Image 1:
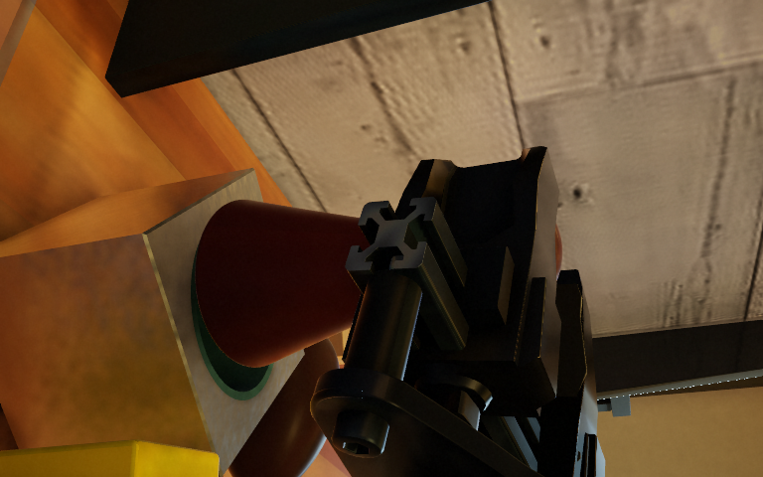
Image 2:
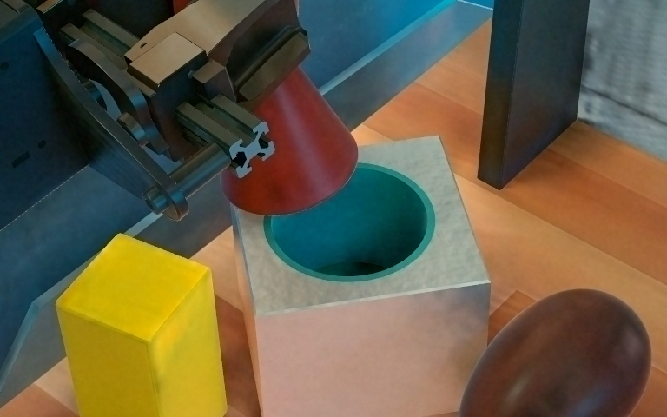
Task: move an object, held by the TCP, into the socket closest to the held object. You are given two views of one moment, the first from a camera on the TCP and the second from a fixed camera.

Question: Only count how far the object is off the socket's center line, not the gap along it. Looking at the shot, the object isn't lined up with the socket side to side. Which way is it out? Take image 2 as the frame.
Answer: Left
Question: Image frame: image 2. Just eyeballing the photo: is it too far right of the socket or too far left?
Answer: It's too far left.
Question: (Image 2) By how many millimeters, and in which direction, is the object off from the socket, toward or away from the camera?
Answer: 8.8 mm away from the camera
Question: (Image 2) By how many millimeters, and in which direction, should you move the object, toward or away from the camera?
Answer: 8.8 mm toward the camera
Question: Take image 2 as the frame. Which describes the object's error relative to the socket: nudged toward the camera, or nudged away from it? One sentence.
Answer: It's nudged away from the camera.
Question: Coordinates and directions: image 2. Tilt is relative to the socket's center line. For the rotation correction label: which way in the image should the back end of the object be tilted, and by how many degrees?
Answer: Right, 11.1°
